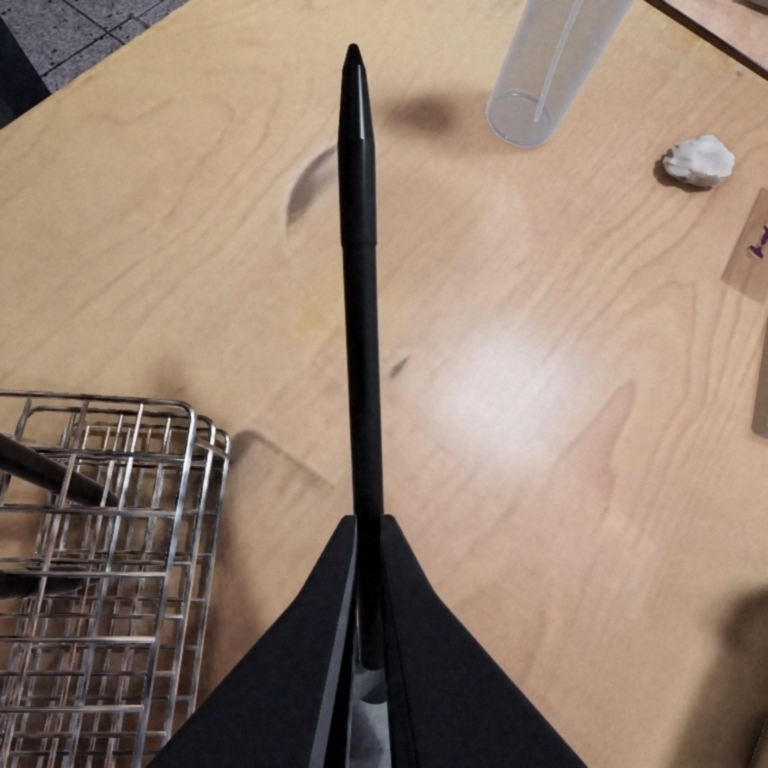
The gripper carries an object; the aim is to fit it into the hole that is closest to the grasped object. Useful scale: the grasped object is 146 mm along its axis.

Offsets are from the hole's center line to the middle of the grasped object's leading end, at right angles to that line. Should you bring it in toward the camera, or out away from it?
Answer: In toward the camera

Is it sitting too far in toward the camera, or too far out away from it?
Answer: Too far out away from it

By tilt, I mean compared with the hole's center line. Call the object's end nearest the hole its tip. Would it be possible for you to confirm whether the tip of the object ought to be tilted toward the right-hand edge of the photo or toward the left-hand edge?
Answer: It ought to be tilted toward the left-hand edge.

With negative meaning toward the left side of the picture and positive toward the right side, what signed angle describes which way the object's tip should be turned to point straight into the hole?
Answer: -13.1°

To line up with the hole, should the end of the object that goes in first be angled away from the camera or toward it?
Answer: away
